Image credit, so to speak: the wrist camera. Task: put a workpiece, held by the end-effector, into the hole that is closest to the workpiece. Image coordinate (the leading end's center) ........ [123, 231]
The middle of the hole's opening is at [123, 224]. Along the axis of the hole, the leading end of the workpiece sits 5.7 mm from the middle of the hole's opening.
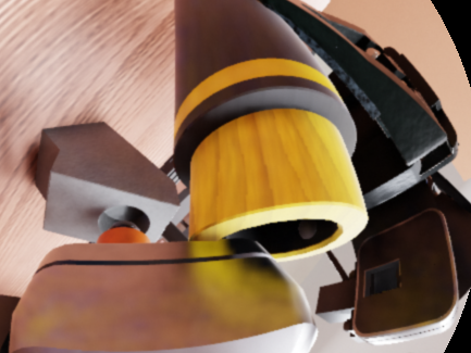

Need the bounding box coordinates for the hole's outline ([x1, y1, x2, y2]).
[97, 205, 149, 240]
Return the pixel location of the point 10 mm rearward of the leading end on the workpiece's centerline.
[123, 242]
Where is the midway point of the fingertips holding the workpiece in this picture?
[122, 253]
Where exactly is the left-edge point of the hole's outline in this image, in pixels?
[97, 223]
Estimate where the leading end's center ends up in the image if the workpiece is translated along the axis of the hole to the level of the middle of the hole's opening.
[124, 224]
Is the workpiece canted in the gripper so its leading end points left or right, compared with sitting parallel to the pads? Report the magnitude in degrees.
0 degrees
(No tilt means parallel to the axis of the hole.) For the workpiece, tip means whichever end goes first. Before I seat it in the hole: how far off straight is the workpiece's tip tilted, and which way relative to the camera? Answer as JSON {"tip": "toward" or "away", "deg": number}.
{"tip": "away", "deg": 6}
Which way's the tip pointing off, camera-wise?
Away from the camera.
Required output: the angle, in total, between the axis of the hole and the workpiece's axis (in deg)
6 degrees
